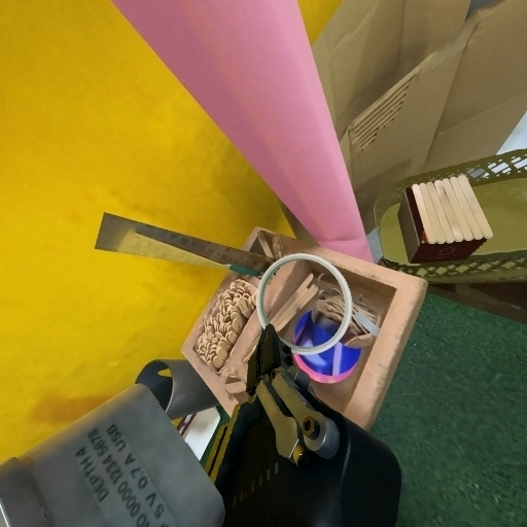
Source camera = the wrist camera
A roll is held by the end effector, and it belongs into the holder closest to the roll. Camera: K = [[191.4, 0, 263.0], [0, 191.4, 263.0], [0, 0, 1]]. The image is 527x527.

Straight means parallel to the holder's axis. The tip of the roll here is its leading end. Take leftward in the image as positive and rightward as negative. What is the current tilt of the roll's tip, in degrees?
-9°
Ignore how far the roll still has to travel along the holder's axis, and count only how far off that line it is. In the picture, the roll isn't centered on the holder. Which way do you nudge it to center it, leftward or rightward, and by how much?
Rightward, 5.2 mm
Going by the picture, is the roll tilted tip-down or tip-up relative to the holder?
tip-up
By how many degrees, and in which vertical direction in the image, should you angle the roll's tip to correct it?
15° down
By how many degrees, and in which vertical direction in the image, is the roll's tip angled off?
15° up
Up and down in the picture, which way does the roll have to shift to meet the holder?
Down
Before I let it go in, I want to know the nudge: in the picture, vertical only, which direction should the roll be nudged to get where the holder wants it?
Down
